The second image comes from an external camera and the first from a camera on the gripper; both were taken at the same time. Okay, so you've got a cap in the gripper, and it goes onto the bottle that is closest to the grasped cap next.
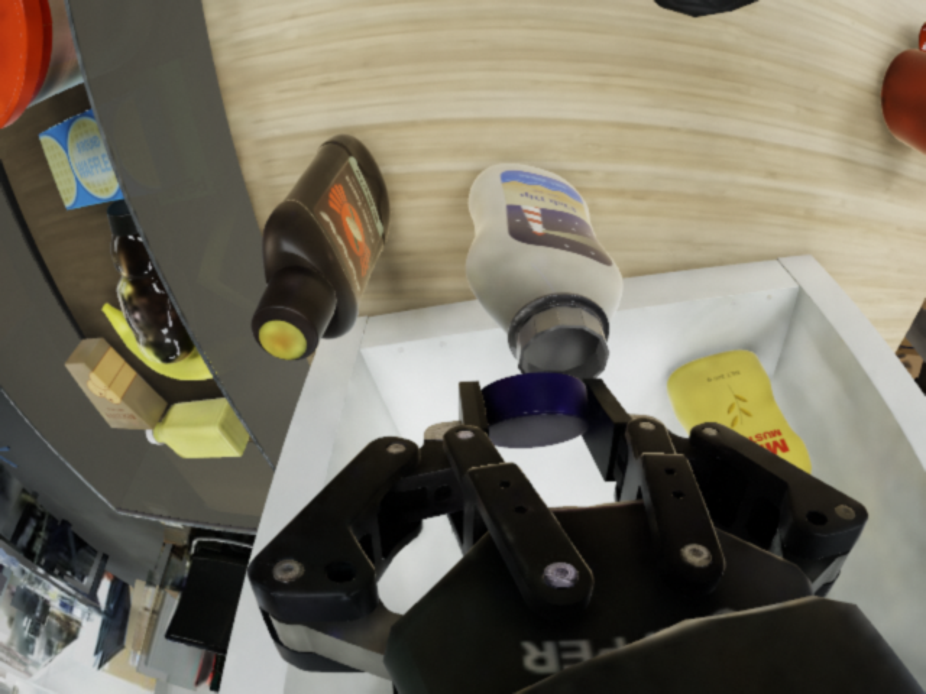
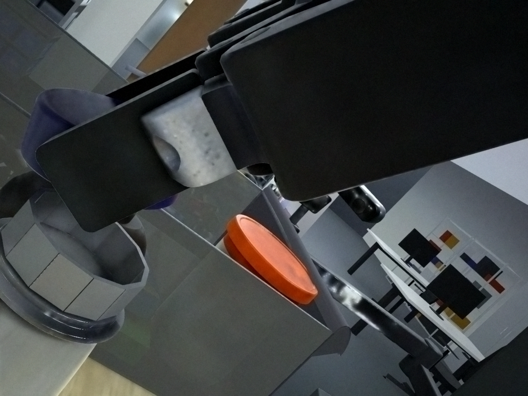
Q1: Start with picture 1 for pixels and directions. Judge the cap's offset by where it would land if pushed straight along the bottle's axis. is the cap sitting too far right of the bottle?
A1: no
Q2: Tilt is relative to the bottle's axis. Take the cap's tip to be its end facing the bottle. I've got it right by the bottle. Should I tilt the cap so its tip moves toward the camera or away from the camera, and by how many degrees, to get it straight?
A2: Tip away from the camera, 19.7°
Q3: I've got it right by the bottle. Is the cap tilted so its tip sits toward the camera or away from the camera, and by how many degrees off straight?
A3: Tip toward the camera, 19.7°
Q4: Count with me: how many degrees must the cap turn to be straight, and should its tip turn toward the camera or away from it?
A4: 19.7 degrees, away from the camera.
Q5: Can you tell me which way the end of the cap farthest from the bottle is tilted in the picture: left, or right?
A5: Left
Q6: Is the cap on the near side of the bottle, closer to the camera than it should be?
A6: No
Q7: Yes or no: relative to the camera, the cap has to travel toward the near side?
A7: Yes
